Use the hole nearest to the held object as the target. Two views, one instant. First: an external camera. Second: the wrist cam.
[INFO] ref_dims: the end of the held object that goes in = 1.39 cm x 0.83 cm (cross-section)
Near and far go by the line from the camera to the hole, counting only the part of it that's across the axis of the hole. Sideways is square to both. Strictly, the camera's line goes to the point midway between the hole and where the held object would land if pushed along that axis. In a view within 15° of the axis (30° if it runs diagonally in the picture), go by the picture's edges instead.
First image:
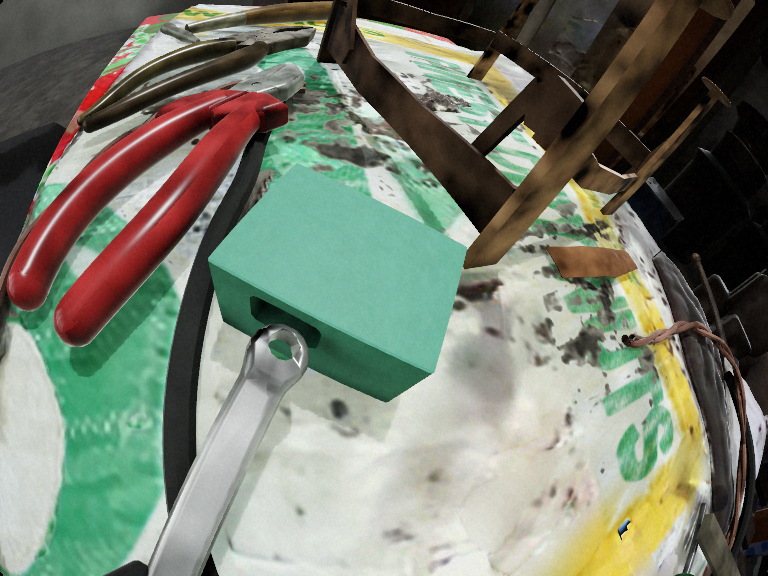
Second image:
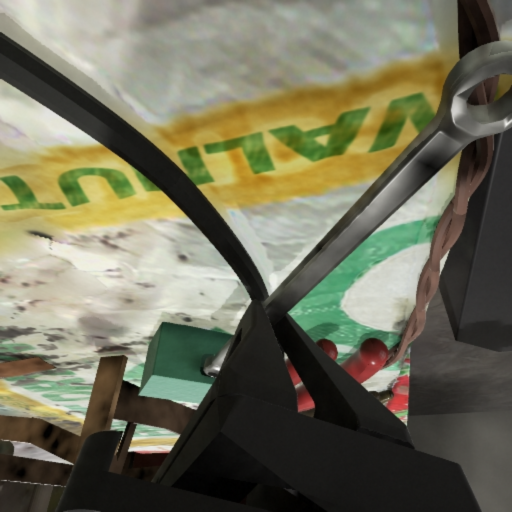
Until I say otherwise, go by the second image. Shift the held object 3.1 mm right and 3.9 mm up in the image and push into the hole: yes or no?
No. Roll the held object 10° counterclockwise, as seen from its back end. Then make that move, and slide it straight in.
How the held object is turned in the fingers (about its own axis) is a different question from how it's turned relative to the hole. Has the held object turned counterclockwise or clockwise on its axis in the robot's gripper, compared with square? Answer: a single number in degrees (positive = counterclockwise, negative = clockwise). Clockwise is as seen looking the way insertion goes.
-1
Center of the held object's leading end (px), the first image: (290, 331)
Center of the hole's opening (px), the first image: (283, 323)
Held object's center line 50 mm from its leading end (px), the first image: (190, 530)
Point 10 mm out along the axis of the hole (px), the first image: (264, 357)
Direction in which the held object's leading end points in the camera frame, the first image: [0.33, -0.75, 0.57]
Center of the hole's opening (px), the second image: (216, 366)
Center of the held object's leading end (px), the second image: (212, 371)
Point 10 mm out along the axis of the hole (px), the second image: (222, 361)
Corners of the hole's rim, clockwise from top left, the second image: (202, 352), (232, 358), (231, 380), (199, 375)
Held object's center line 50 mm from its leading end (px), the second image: (245, 337)
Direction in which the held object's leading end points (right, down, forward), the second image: [-0.41, 0.54, 0.73]
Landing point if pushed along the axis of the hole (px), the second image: (211, 372)
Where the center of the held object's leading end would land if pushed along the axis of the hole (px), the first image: (295, 322)
